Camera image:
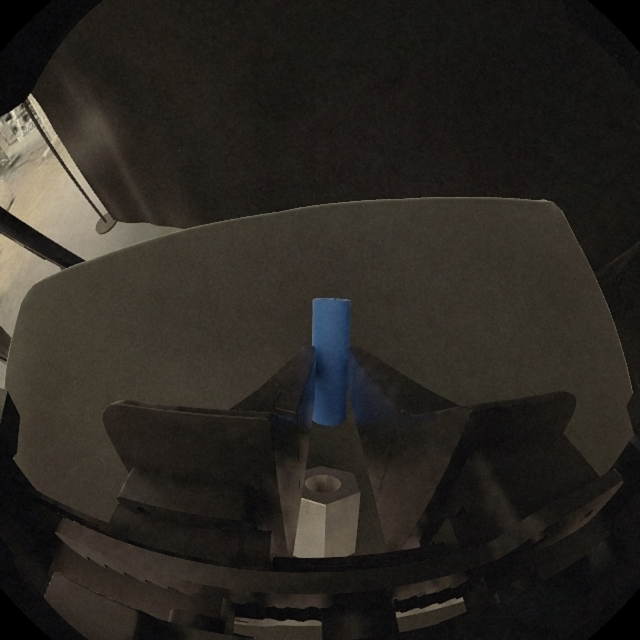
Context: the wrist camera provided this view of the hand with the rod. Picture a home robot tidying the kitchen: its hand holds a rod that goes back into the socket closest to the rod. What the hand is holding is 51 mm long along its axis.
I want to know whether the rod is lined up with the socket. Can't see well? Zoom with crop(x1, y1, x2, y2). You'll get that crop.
crop(190, 290, 440, 540)
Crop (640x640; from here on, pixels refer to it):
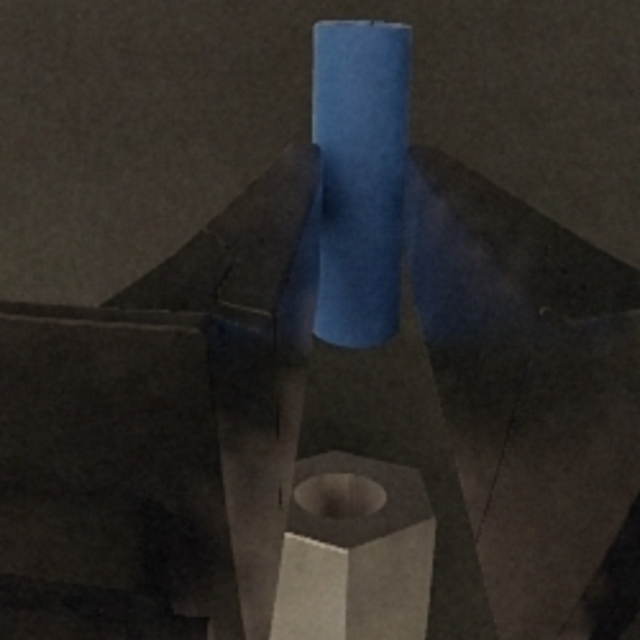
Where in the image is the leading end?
(355, 332)
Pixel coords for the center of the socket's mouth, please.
(340, 494)
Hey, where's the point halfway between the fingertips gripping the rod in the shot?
(352, 177)
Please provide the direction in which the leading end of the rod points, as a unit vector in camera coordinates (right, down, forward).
[-0.02, 0.99, 0.15]
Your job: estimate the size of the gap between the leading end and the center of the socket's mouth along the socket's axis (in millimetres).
32.9
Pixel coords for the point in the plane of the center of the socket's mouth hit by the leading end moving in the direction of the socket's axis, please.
(351, 499)
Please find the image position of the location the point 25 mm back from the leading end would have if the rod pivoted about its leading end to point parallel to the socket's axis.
(358, 183)
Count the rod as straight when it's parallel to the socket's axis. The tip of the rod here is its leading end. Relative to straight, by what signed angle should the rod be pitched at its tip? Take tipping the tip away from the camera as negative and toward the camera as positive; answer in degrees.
+9°
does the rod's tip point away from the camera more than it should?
yes
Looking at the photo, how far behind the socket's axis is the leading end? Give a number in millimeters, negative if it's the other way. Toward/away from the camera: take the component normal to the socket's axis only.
-1.7
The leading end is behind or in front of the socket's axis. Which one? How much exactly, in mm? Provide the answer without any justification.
1.7 mm in front
